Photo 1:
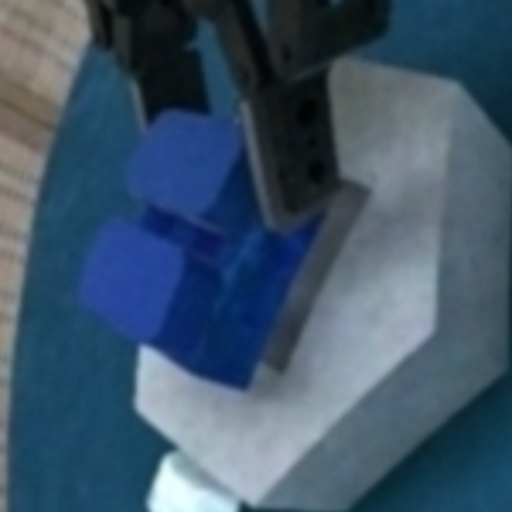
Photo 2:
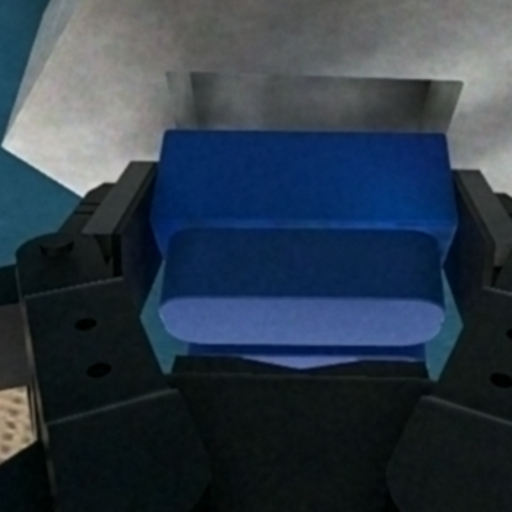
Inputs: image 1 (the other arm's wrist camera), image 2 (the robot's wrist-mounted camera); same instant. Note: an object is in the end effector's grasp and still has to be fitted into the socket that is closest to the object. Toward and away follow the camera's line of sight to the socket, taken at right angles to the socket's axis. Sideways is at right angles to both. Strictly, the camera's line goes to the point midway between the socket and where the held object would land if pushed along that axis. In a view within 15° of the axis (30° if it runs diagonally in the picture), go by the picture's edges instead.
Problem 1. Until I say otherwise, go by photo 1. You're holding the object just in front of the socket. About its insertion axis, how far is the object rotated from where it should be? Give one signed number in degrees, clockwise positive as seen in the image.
-2°

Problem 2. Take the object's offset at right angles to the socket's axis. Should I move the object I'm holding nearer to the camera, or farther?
I should move it nearer.

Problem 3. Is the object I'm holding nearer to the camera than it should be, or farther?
It's farther than it should be.

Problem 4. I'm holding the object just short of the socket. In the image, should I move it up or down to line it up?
up

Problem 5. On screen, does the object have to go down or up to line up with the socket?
Up

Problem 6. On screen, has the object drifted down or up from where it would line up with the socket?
Down
